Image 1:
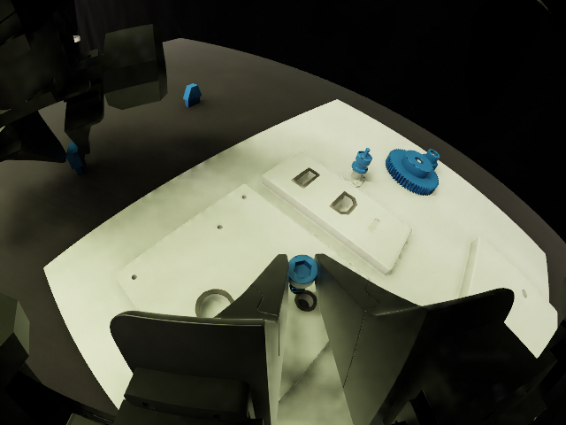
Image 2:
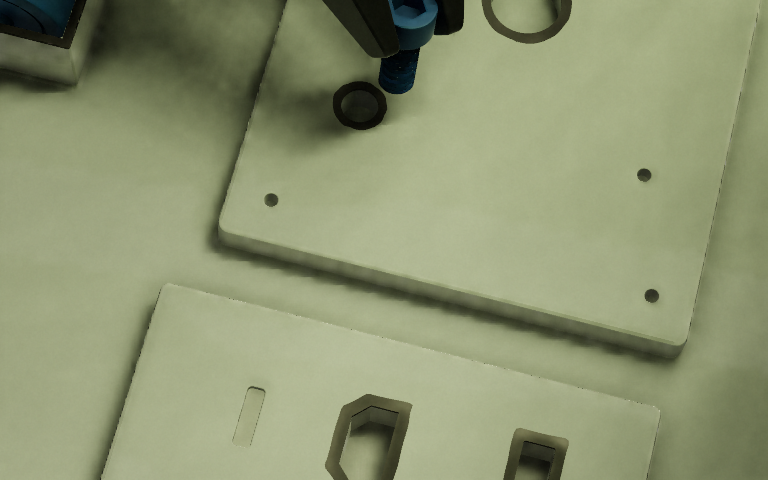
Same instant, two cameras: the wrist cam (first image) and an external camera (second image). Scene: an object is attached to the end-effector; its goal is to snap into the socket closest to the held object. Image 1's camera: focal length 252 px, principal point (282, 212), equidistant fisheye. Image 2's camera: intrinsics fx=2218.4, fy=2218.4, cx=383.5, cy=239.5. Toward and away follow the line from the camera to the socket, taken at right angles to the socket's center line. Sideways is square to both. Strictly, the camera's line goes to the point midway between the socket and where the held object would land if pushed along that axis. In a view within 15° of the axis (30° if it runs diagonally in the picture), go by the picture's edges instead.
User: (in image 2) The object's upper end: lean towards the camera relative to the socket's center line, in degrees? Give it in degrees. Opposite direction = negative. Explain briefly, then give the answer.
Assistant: Lower end at (396, 81)
20 mm back along its center line: (405, 28)
If it were straight, that would be at (399, 41)
The difference has a component of 14.4 px farther from the camera
At about 3.99 px/mm, that's 14.4 / 3.99 = 3.6 mm
Its upper end leans asin(3.6 / 20) = 10° that way, so its lower end points closer to the camera
Final answer: -10

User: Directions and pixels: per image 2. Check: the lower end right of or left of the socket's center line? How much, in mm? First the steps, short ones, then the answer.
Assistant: Lower end at (396, 81), socket at (359, 105)
Gap along the axis ≈ 12.3 mm
Pushed straight in, it lands at (393, 104)
Its miss has a component of 33.9 px right
Scale that way ≈ 4.24 px/mm
Offset = 33.9 / 4.24 = 8.0 mm
Final answer: Right, 8.0 mm

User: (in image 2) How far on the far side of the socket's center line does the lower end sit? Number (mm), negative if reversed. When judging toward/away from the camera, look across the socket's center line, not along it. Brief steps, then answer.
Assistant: Image 2: lower end at (396, 81), socket at (359, 105)
Image 1: lower end at (297, 286), socket at (305, 300)
Let g be the gap along the axis, d the offset away from image 2's camera, and s the offset to the right in image 2
s ≈ 8.0 mm
In image 2 it looks 6.1 mm out along the axis: 0.43 g + 0.9 d - 0.02 s = 6.1
In image 1 it looks 3.4 mm out along the axis: 0.41 g - 0.91 d - 0.09 s = 3.4
Solving: g = 12.4 mm, d = 1.0 mm
Final answer: 1.0

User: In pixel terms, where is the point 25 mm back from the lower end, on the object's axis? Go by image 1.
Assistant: (302, 271)

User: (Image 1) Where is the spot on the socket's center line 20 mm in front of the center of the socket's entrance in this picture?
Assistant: (315, 287)

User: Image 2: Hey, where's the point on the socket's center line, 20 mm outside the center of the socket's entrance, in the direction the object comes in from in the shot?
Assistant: (362, 67)

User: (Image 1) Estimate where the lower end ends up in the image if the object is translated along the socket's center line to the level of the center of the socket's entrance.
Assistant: (292, 294)
